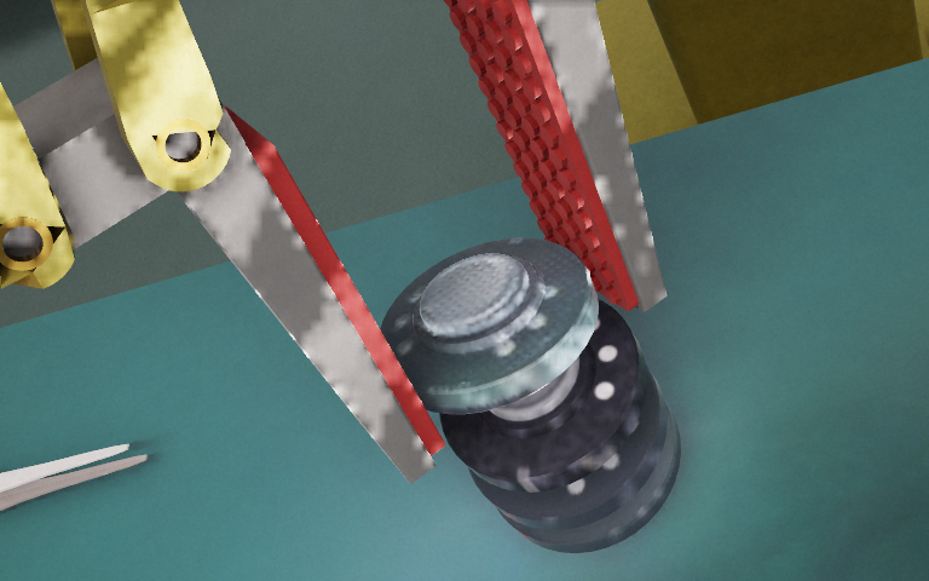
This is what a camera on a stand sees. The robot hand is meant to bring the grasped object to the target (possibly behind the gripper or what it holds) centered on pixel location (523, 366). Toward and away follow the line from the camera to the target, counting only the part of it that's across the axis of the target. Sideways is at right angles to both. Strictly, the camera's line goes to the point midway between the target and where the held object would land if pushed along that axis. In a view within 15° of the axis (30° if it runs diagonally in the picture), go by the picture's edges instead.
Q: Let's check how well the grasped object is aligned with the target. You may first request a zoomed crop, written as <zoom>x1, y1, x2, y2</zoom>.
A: <zoom>310, 230, 600, 520</zoom>
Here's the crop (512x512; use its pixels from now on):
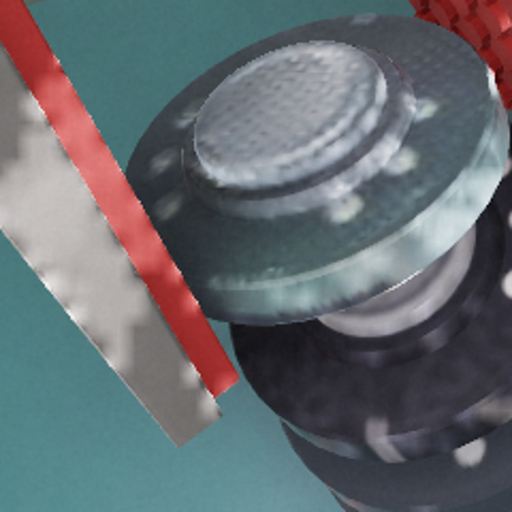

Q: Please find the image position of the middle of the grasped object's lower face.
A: (320, 180)

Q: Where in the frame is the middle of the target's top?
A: (377, 240)

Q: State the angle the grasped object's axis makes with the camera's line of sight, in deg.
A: 52.2 degrees

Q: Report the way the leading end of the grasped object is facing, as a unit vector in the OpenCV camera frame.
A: [0.35, 0.74, 0.57]

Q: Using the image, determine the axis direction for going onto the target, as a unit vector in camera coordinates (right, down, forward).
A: [0.43, 0.54, 0.73]

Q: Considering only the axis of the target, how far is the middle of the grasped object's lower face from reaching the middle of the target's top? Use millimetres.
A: 7 mm

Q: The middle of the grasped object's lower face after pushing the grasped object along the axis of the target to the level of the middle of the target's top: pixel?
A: (350, 218)

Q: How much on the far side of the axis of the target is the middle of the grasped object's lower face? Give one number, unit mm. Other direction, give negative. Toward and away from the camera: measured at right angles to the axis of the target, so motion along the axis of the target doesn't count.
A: 4

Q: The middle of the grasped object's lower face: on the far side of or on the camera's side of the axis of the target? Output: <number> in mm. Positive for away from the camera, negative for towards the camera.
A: 4

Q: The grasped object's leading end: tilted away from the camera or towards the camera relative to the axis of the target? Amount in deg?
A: Towards, 10.8 degrees

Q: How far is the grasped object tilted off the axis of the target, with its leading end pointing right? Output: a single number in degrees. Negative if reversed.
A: -11.1

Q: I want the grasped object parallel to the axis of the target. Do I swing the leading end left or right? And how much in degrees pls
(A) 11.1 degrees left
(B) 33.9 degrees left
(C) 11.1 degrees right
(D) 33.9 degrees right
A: C
